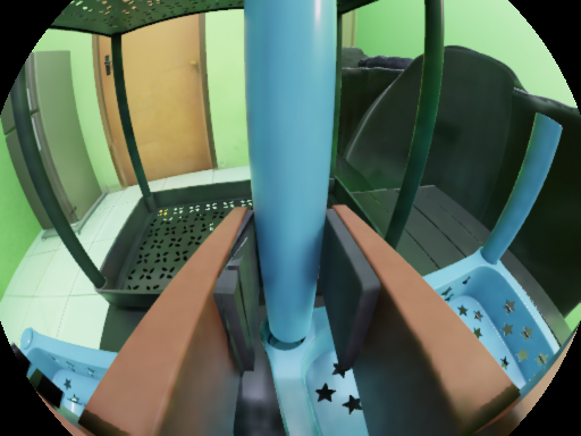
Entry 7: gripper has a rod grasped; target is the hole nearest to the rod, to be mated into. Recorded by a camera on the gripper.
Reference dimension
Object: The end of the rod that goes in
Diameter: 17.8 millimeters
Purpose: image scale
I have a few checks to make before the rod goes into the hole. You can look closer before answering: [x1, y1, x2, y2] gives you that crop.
[160, 190, 370, 400]
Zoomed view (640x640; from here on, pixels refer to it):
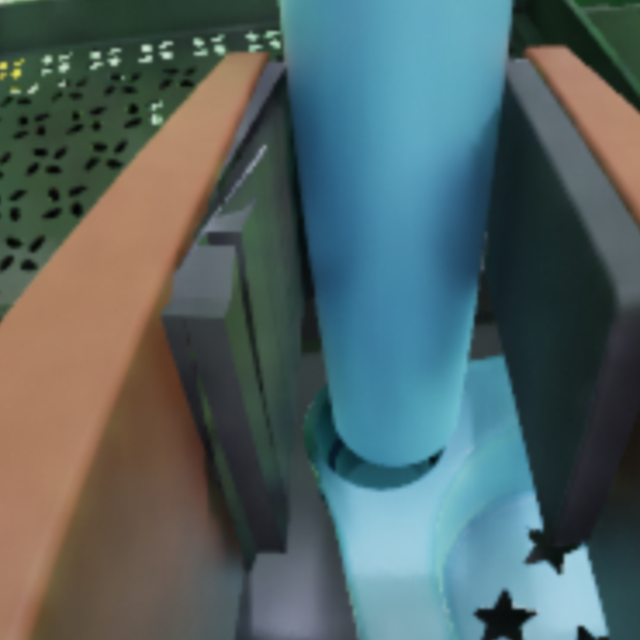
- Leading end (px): (395, 417)
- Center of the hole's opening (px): (381, 429)
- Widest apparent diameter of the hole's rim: 131 px
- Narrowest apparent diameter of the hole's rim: 114 px
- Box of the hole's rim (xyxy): [316, 373, 446, 488]
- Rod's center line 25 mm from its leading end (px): (395, 306)
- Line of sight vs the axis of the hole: 23 degrees
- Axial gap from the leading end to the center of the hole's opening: 4 mm
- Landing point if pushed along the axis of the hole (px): (395, 427)
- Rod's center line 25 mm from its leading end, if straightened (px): (396, 330)
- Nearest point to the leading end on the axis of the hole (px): (381, 419)
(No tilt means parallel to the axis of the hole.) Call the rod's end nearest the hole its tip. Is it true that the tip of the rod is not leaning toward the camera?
No
